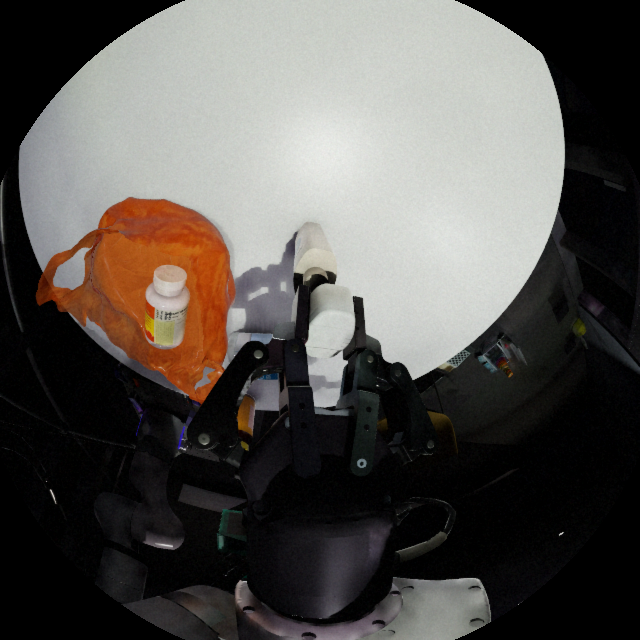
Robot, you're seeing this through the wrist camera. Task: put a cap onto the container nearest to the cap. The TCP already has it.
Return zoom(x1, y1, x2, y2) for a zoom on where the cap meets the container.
zoom(280, 250, 390, 360)
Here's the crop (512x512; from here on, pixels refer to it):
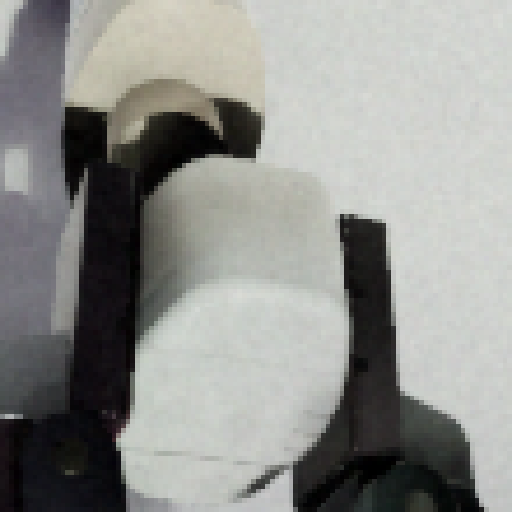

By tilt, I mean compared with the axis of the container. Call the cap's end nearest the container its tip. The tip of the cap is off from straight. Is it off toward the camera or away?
toward

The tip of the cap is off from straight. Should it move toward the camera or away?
away

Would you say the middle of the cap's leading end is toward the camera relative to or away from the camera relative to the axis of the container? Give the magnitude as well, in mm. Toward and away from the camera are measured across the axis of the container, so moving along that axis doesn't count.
10.3 mm away

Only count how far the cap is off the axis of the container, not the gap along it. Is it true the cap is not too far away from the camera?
No
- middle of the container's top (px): (169, 166)
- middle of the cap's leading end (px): (216, 282)
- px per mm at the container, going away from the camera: 5.9
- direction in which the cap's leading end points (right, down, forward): [-0.02, -0.75, 0.66]
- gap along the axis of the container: 17.7 mm
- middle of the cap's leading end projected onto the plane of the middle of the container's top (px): (204, 220)
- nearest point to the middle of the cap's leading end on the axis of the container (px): (178, 225)
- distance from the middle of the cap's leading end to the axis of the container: 11.0 mm
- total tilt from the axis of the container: 14 degrees
